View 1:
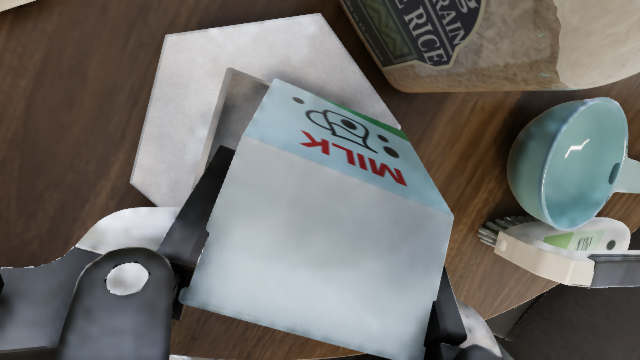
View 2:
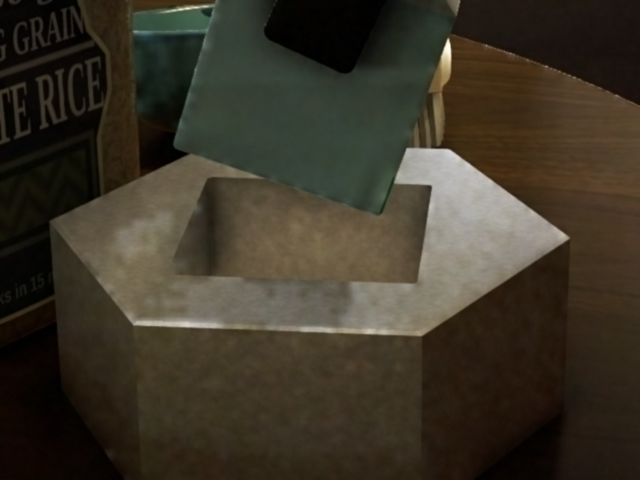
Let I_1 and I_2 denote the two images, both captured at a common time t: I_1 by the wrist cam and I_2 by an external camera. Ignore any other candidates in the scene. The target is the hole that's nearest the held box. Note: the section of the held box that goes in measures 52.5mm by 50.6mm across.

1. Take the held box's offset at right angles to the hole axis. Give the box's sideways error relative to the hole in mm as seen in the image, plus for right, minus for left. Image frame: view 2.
-3 mm

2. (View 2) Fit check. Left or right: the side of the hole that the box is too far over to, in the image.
Left

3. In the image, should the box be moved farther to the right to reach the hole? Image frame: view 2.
Yes

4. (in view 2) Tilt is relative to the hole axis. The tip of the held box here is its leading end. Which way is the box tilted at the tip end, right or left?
Left

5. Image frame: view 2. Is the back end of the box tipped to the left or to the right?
right

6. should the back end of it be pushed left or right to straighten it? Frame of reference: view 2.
left

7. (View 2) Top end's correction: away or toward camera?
away

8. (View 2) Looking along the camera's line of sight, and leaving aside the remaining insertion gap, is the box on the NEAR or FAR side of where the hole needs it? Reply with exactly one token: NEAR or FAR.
FAR
